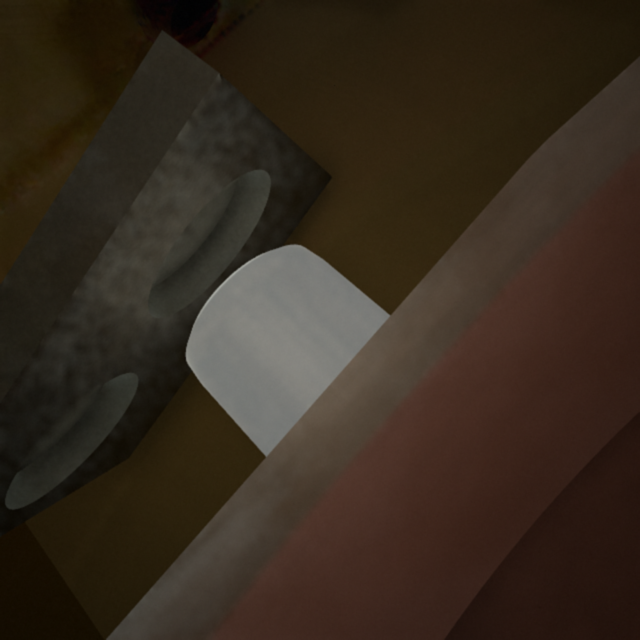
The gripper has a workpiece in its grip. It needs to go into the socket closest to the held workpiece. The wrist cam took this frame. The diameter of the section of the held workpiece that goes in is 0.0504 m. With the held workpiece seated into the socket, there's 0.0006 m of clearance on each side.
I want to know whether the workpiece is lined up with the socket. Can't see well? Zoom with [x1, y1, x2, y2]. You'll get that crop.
[60, 120, 370, 430]
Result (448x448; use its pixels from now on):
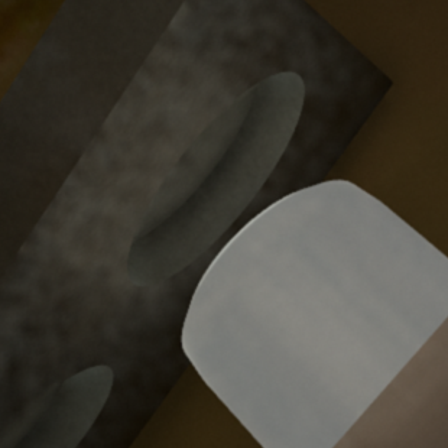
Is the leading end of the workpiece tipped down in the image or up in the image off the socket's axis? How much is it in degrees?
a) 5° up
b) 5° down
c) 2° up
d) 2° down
a
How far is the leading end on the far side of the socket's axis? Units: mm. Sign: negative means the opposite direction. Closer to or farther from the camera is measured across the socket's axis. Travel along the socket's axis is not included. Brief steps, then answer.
Leading end at [266, 264], socket at [220, 182]
Gap along the axis ≈ 15.3 mm
Pushed straight in, it lands at [209, 219]
Its miss has a component of 14.4 px farther from the camera
Scale that way ≈ 1.48 px/mm
Offset = 14.4 / 1.48 = 9.7 mm
So: 9.7
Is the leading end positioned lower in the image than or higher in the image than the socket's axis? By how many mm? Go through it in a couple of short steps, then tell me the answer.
Leading end at [266, 264], socket at [220, 182]
Gap along the axis ≈ 15.3 mm
Pushed straight in, it lands at [209, 219]
Its miss has a component of 35.6 px down in the image
Scale that way ≈ 4.95 px/mm
Offset = 35.6 / 4.95 = 7.2 mm
So: lower, 7.2 mm
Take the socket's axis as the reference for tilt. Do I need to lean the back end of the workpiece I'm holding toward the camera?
No.
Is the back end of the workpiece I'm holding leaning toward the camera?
Yes.
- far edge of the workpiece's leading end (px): [297, 288]
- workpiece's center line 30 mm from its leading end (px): [368, 363]
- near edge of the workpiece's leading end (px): [228, 234]
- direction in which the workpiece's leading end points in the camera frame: [-0.70, -0.65, 0.30]
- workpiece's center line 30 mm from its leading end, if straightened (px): [381, 355]
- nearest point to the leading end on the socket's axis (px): [280, 229]
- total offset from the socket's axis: 12.1 mm
